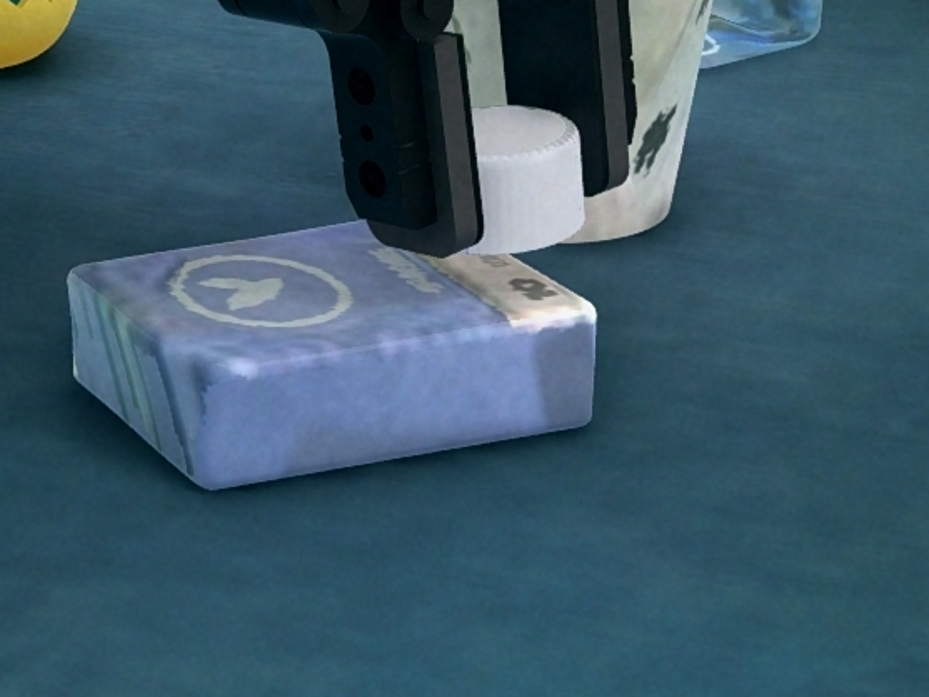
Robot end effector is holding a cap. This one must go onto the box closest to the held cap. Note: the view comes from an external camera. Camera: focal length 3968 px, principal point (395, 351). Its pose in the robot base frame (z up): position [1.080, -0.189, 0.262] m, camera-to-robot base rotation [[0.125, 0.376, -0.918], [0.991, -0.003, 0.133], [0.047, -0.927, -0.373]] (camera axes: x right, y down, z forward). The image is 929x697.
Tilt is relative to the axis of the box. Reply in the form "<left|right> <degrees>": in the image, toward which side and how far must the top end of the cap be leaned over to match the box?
right 6.2
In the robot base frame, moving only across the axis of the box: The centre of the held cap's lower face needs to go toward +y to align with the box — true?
No
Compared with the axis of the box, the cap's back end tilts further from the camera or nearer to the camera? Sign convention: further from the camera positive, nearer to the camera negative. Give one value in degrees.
-0.7
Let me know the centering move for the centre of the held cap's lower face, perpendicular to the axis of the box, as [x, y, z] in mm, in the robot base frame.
[6.1, -29.3, 0.0]
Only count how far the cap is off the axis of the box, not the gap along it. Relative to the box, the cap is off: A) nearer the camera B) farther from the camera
B
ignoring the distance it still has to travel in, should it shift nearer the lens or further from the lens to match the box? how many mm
nearer the lens, 10.3 mm
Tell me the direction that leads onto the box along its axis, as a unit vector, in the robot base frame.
[0.00, 0.00, -1.00]
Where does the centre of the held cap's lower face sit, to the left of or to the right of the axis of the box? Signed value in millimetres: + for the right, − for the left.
28.1
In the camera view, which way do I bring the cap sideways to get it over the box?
To the left
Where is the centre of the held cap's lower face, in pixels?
(497, 224)
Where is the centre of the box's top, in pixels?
(328, 282)
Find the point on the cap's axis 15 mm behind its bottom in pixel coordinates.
(493, 141)
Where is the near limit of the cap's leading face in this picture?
(497, 255)
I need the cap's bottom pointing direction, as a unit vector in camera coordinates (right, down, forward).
[0.06, 0.92, 0.38]
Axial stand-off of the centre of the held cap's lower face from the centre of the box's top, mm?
8.3 mm
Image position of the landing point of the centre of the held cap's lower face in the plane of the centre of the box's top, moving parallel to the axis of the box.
(494, 269)
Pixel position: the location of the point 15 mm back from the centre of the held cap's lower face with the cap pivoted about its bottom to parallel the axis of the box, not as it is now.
(502, 141)
